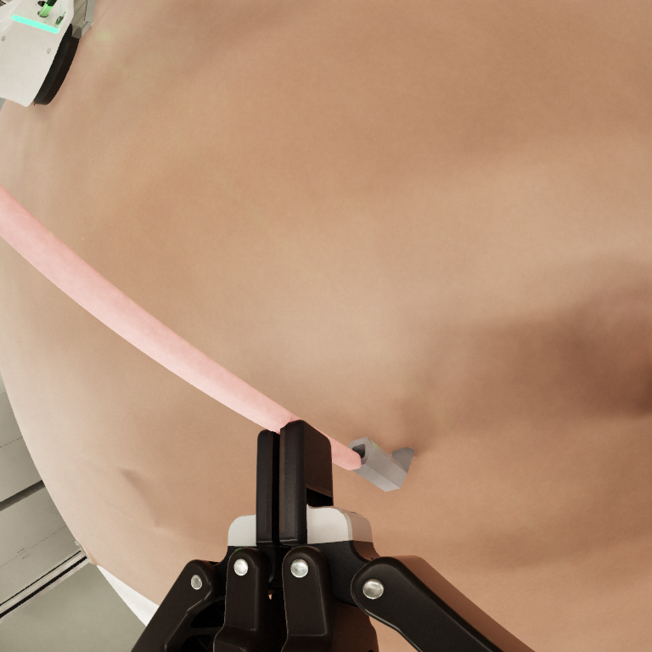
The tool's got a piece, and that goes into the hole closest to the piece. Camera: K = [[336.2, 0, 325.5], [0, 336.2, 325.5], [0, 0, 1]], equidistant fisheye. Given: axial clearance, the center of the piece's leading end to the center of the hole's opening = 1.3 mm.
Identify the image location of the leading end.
(355, 462)
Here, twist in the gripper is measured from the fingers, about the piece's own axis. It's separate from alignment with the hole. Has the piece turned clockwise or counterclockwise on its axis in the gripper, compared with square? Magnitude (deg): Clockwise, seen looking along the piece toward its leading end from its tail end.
clockwise, 2°
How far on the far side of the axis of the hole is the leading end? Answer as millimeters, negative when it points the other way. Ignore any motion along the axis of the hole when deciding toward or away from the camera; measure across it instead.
-4
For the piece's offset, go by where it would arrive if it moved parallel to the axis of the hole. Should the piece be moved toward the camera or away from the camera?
away from the camera
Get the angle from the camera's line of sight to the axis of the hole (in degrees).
45°
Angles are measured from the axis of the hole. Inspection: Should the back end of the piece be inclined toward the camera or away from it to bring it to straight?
The back end should be inclined 19° away from the camera.
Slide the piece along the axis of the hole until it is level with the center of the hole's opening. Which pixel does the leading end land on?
(356, 463)
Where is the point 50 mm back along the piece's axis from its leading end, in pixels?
(299, 432)
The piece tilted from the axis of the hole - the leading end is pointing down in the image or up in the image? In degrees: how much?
up, 3°
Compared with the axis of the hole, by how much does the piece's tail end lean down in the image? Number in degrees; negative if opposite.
3
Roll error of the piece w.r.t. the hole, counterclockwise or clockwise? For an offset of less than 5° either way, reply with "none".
none
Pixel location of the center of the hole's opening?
(358, 452)
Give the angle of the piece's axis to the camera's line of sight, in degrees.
25°
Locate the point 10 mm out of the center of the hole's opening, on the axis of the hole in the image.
(345, 443)
